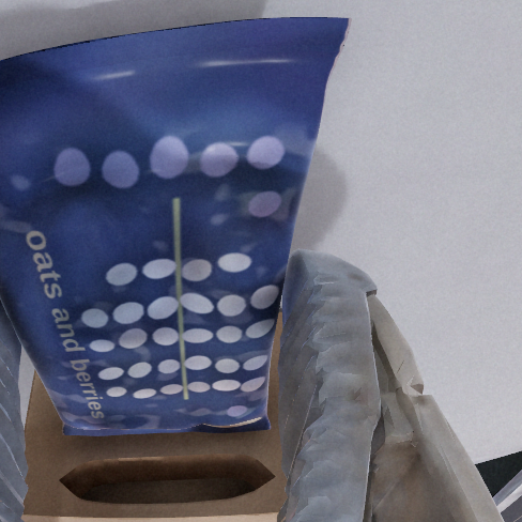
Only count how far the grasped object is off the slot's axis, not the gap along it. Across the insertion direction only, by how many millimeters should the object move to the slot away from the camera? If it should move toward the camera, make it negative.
-15 mm
